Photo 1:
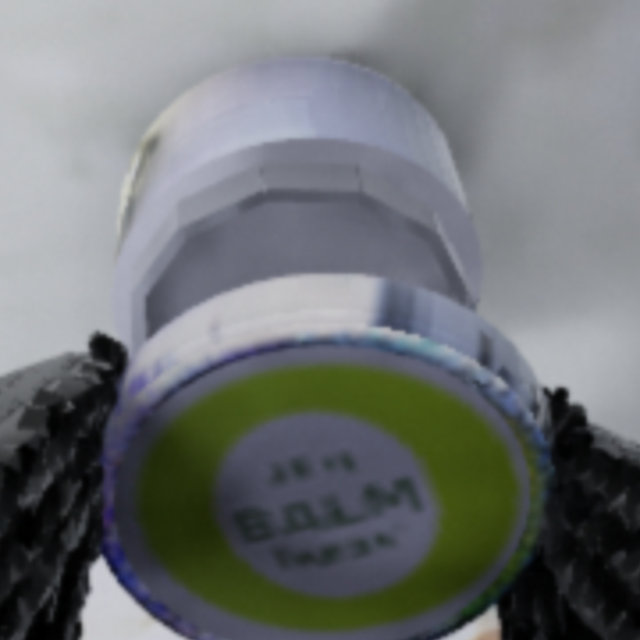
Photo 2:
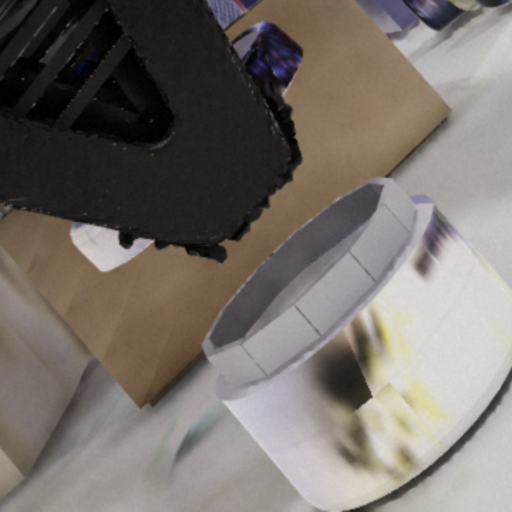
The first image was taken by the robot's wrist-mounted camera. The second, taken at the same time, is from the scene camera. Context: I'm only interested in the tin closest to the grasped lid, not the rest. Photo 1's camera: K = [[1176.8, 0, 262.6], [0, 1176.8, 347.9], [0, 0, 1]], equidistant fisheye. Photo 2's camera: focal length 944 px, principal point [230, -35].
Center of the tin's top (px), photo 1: [301, 332]
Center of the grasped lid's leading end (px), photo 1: [322, 469]
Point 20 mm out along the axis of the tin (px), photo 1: [315, 475]
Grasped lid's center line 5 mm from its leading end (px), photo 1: [321, 506]
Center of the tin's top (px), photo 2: [295, 261]
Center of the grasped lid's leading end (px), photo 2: [202, 156]
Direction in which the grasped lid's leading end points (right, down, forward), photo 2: [0.73, 0.69, 0.05]
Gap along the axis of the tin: 19.5 mm
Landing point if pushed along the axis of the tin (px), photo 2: [293, 261]
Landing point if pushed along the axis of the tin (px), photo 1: [307, 331]
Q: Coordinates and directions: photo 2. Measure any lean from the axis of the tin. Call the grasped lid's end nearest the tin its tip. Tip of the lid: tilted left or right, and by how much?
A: Right by 6.0°
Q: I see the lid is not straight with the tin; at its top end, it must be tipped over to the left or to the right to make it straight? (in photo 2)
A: It must be tipped to the right.
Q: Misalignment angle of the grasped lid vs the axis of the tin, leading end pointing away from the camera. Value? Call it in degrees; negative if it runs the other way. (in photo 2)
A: 6.0
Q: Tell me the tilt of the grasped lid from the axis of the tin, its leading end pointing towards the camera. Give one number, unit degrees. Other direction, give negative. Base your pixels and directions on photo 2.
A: -6.0
